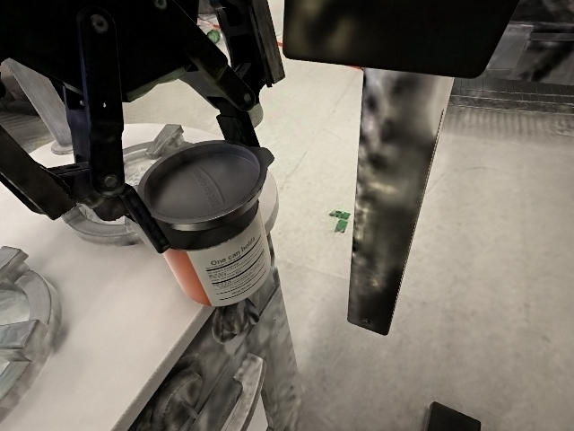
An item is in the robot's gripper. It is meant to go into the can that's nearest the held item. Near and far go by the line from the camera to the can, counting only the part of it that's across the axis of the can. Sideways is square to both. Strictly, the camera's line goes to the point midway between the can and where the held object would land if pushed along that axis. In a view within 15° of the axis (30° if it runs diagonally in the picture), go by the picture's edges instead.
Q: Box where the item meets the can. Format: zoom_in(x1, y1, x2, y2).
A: zoom_in(90, 140, 300, 350)
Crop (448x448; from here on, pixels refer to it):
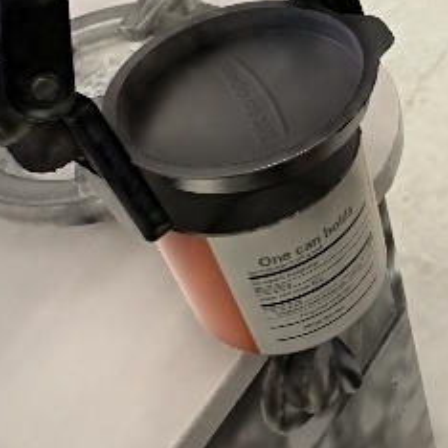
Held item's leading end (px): [249, 102]
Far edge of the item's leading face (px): [225, 38]
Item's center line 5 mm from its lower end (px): [244, 86]
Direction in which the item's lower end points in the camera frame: [0.10, 0.70, 0.71]
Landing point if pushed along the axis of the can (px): [270, 163]
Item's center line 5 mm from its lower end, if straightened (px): [244, 86]

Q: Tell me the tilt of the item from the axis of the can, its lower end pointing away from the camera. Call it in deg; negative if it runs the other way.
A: 1

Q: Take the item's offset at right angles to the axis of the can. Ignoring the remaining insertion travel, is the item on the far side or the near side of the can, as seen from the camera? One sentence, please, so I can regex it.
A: It is on the near side.
